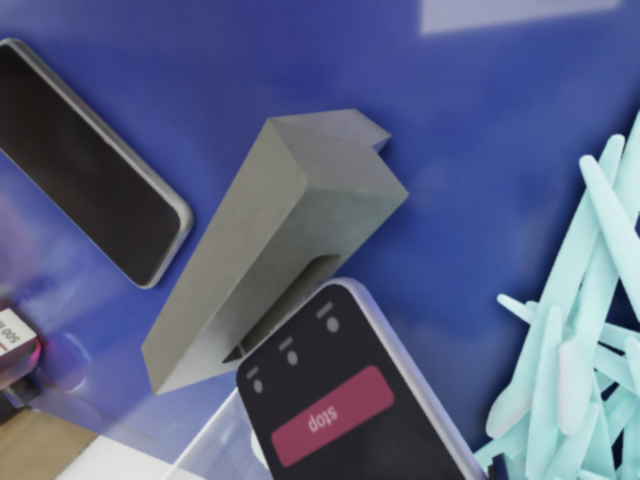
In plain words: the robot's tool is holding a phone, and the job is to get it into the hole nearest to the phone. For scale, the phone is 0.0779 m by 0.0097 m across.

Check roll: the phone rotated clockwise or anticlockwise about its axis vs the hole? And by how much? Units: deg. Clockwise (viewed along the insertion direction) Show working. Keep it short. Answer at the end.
Across its leading end, its midline runs from (242, 361) to (337, 274)
Matched to the hole, that would run from (250, 359) to (329, 275)
So it's rolled about 8° clockwise
So: 8° clockwise

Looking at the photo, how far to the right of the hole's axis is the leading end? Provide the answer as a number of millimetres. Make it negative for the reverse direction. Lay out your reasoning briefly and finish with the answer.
Leading end at (284, 322), hole at (273, 316)
Gap along the axis ≈ 3.5 mm
Pushed straight in, it lands at (281, 315)
Its miss has a component of 7.1 px to the right
Scale that way ≈ 2.49 px/mm
Offset = 7.1 / 2.49 = 2.9 mm
So: 2.9
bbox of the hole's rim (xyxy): [219, 253, 343, 365]
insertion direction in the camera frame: [-0.46, -0.78, 0.43]
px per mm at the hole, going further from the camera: 0.8
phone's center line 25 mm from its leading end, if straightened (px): (312, 380)
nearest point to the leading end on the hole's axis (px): (277, 323)
